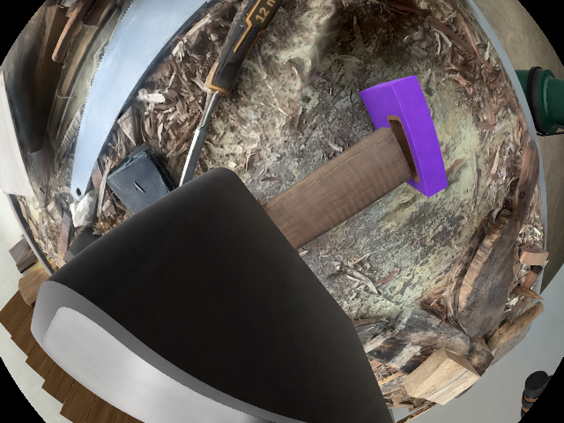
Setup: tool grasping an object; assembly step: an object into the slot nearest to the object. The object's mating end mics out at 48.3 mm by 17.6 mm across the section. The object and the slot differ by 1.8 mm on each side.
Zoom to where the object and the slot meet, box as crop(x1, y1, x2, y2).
crop(210, 50, 470, 310)
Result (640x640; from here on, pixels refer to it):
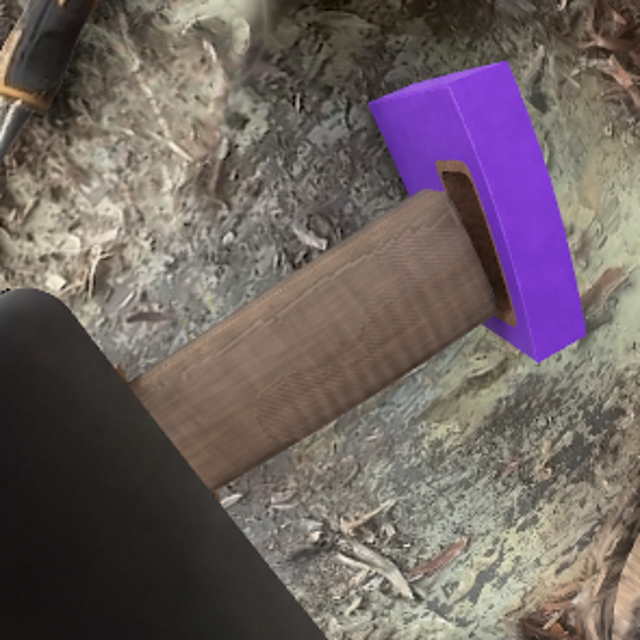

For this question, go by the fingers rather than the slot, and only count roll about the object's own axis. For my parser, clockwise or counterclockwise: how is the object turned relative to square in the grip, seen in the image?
clockwise

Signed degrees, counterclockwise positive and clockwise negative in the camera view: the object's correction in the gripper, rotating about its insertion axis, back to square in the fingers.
3°

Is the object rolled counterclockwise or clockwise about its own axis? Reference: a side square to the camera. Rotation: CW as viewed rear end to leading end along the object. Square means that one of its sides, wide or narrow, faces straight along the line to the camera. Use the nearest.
Clockwise

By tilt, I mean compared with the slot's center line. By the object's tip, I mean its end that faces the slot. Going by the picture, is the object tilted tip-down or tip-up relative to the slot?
tip-up

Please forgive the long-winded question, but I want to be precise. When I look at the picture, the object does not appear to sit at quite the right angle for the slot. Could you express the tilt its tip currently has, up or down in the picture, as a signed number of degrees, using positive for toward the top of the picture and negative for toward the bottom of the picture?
+6°

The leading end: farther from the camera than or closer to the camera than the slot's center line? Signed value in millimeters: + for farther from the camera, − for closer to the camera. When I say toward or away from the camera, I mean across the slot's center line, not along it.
2.1

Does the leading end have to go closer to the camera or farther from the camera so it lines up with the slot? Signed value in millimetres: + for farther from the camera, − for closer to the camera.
-2.1

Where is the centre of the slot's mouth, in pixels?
(478, 243)

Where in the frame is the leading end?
(465, 248)

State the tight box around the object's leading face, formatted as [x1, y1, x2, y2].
[426, 186, 502, 312]

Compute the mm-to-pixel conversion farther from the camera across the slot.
1.1

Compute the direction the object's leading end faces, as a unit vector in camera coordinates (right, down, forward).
[0.82, -0.53, -0.22]

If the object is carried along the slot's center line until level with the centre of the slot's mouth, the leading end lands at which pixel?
(476, 243)
